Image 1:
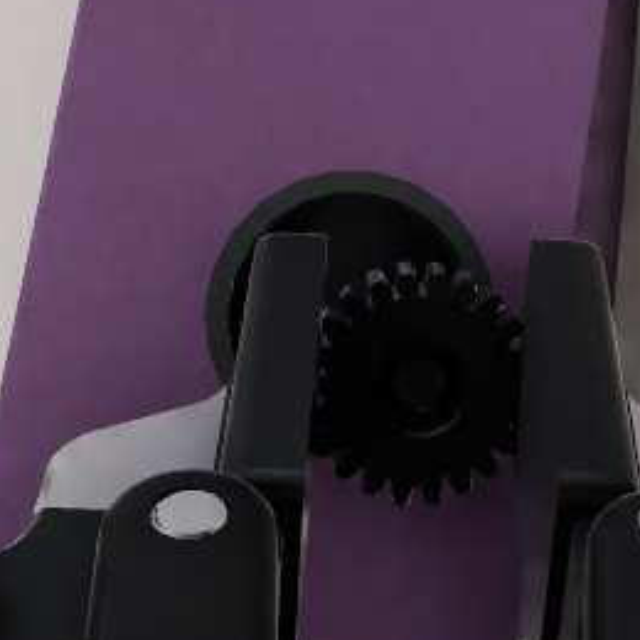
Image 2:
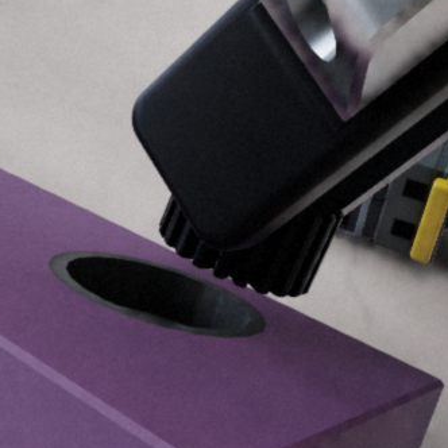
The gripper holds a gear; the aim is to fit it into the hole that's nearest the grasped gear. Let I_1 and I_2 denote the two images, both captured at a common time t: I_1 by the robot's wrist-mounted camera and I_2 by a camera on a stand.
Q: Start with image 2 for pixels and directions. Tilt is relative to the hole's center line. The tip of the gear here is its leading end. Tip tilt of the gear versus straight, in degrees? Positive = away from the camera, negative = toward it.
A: +5°
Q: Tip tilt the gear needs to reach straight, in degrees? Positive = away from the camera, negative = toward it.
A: -5°
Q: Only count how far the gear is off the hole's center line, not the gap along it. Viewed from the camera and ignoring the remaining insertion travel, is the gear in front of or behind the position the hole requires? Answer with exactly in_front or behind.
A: behind
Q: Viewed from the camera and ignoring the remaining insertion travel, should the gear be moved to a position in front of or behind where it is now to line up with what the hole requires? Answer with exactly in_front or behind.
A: in_front
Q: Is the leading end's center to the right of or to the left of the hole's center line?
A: right
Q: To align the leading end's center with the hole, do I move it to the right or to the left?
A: left
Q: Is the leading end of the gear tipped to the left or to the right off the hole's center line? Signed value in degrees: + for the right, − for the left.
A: -5
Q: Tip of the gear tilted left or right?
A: Left
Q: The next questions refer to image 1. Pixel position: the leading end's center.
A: (416, 372)
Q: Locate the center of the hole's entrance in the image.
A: (351, 313)
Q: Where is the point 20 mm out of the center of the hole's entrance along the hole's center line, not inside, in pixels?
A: (362, 305)
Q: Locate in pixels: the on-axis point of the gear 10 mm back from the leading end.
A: (419, 384)
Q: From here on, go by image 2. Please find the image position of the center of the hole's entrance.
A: (160, 290)
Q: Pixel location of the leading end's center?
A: (233, 258)
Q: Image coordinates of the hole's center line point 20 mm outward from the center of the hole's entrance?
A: (206, 143)
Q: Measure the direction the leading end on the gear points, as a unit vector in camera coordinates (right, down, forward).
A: [-0.39, 0.89, 0.25]
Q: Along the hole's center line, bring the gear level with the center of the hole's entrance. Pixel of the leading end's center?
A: (219, 303)
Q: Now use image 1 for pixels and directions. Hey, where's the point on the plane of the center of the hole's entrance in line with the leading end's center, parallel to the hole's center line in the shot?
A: (411, 372)
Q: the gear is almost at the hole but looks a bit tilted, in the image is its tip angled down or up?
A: its tip is angled up.
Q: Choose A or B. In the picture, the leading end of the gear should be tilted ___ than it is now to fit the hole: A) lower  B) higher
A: A
